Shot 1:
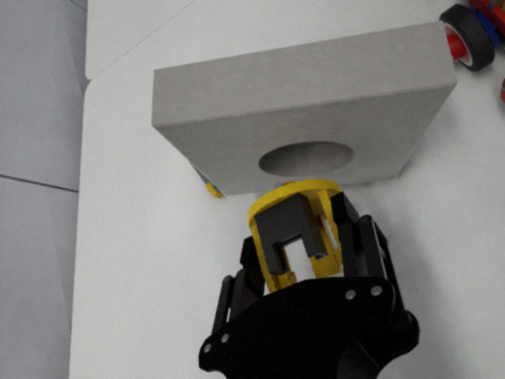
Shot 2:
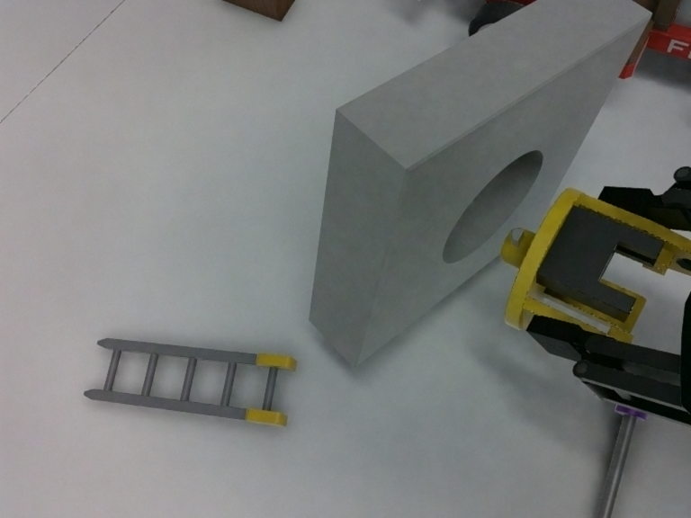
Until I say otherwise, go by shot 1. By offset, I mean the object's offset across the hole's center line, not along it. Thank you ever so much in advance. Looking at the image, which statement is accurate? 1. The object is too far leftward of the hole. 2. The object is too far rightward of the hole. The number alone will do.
1

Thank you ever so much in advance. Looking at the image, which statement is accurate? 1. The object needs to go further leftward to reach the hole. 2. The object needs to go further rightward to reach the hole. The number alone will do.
2

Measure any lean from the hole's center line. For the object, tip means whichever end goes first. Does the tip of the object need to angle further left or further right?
Further right

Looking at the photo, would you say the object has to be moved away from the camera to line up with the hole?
Yes

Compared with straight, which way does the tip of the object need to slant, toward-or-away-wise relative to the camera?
Toward the camera
